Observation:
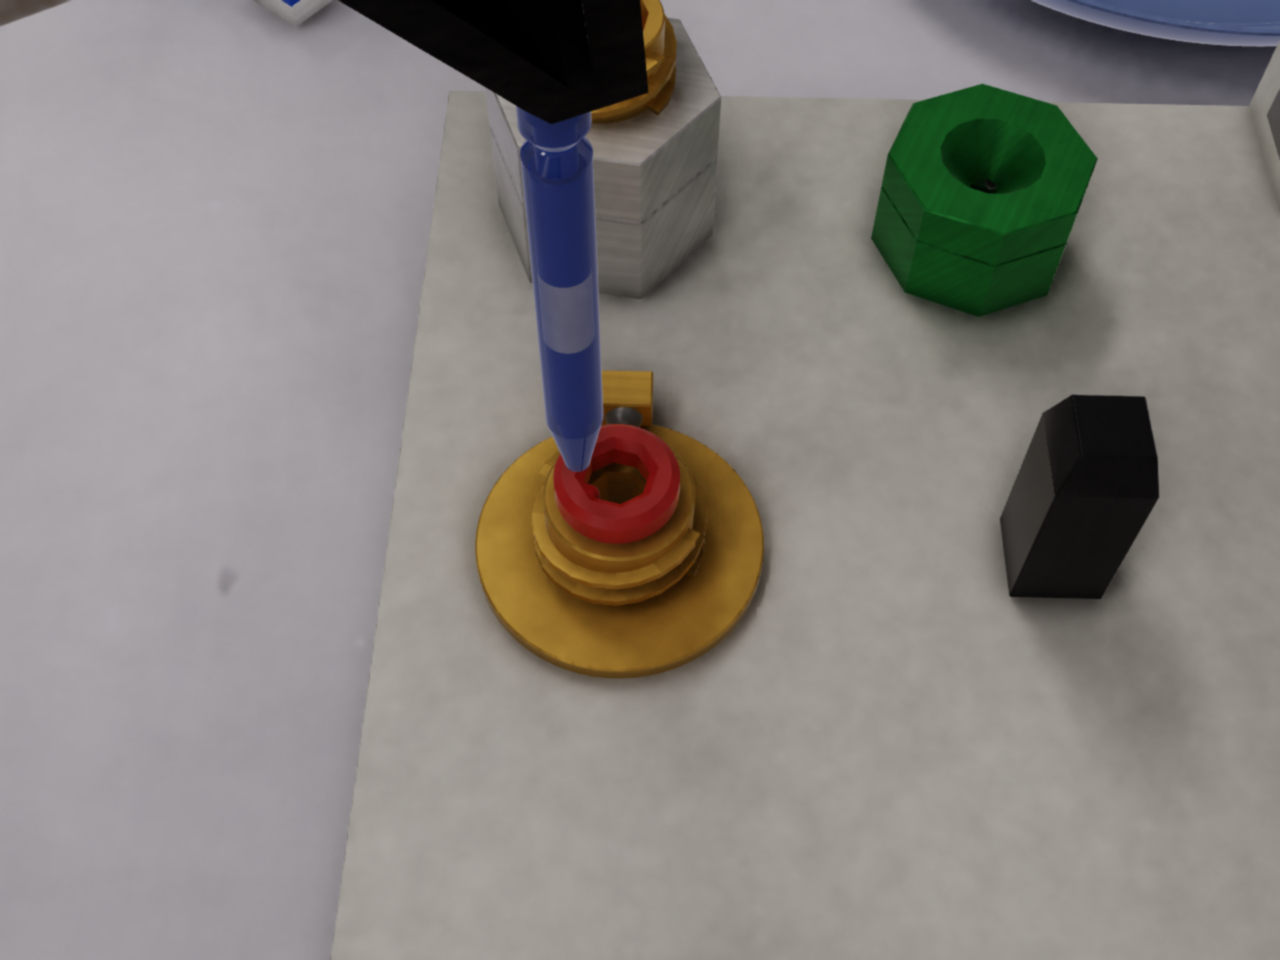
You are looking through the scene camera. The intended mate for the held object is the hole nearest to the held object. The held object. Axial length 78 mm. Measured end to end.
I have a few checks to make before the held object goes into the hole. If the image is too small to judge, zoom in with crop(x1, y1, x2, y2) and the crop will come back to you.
crop(480, 350, 700, 570)
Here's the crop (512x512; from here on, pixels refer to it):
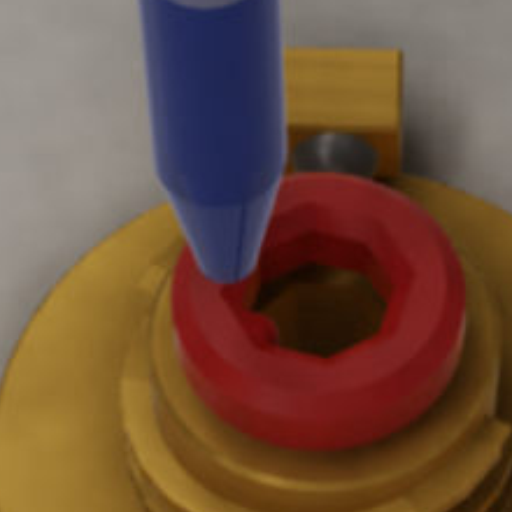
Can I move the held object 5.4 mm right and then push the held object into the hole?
Yes. It's already straight, so go ahead.
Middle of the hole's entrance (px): (317, 283)
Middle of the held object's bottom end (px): (227, 261)
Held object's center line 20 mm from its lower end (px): (213, 53)
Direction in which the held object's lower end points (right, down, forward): [0.00, 0.56, 0.83]
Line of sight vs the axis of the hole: 33 deg
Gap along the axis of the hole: 3.8 mm
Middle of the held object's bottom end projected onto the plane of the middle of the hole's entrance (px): (229, 295)
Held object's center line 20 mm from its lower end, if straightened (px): (214, 61)
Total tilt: 2 deg
